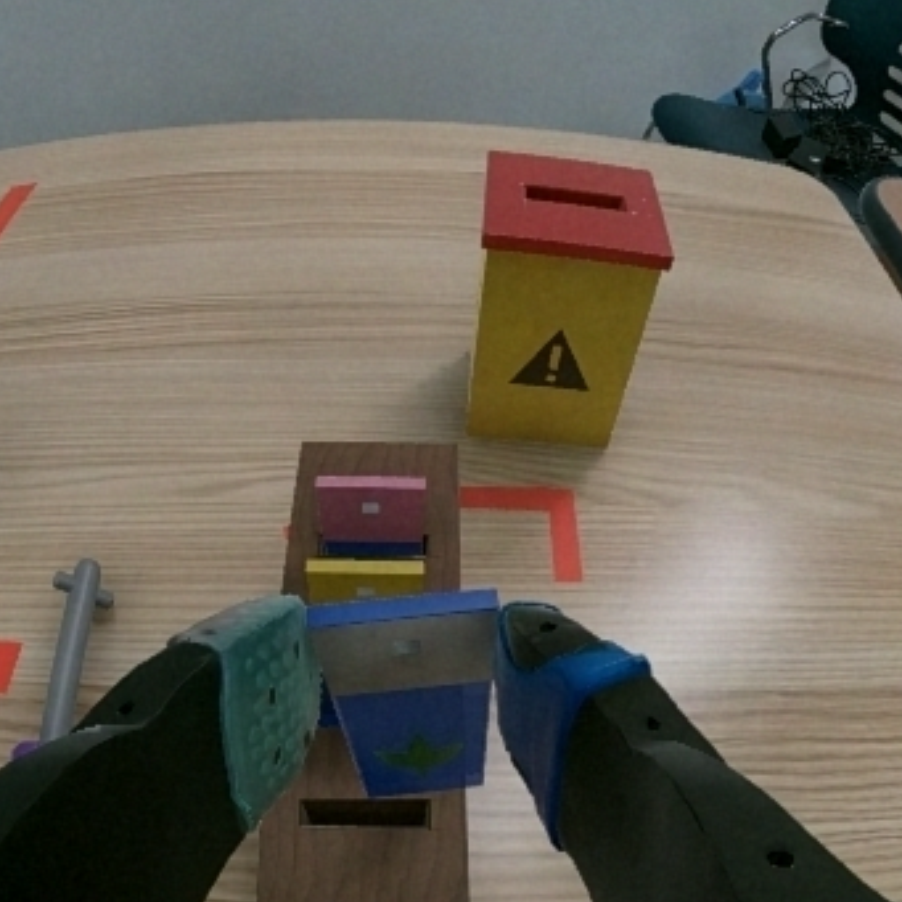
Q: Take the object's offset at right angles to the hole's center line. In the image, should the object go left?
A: Yes
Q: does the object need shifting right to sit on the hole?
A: no
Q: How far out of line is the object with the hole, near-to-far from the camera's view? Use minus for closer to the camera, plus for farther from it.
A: +4.6 mm
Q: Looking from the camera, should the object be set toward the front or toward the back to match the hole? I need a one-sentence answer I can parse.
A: It should be set toward the front.
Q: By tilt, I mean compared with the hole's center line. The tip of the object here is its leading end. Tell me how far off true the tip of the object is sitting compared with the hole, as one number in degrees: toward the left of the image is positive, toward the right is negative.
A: -3°
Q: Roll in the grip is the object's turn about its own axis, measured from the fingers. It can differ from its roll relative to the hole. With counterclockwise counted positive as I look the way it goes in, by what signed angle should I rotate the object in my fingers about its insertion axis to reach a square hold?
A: -7°
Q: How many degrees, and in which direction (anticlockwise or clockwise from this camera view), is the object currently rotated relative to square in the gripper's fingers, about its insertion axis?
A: 7°, anticlockwise
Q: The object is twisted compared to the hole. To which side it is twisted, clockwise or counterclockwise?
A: Counterclockwise
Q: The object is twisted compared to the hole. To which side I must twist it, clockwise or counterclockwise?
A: Clockwise
